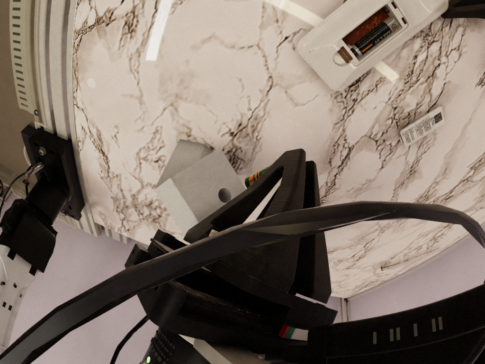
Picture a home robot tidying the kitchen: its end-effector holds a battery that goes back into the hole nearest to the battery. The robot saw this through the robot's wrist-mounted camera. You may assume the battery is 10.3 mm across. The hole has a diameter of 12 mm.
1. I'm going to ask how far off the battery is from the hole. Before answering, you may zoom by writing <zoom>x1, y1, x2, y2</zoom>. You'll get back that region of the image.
<zoom>180, 140, 280, 240</zoom>
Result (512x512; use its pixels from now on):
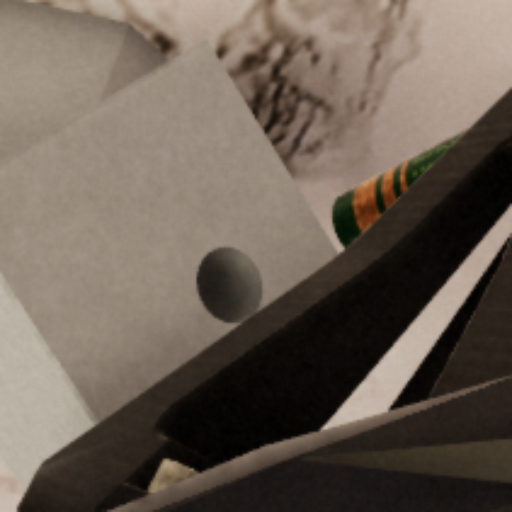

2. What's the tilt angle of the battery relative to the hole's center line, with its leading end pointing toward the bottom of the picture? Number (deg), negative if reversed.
5

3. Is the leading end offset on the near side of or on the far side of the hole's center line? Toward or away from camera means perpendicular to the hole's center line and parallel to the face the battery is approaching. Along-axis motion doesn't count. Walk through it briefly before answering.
Leading end at (352, 230), hole at (230, 285)
Gap along the axis ≈ 29.3 mm
Pushed straight in, it lands at (236, 271)
Its miss has a component of 10.8 px to the far side
Scale that way ≈ 5.32 px/mm
Offset = 10.8 / 5.32 = 2.0 mm
Answer: far side

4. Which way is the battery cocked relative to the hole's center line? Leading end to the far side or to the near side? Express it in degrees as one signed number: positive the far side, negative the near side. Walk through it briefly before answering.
Leading end at (352, 230)
10 mm back along its center line: (406, 203)
If it were straight, that would be at (399, 213)
The difference has a component of 10.8 px to the far side
At about 5.59 px/mm, that's 10.8 / 5.59 = 1.9 mm
Its rear end leans asin(1.9 / 10) = 11° that way, so its leading end points to the near side
Answer: -11
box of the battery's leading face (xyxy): [325, 195, 378, 265]
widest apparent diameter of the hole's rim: 78 px
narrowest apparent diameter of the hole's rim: 64 px
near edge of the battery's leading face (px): (329, 237)
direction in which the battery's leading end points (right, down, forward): [-0.69, 0.35, 0.63]
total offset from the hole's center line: 2.7 mm
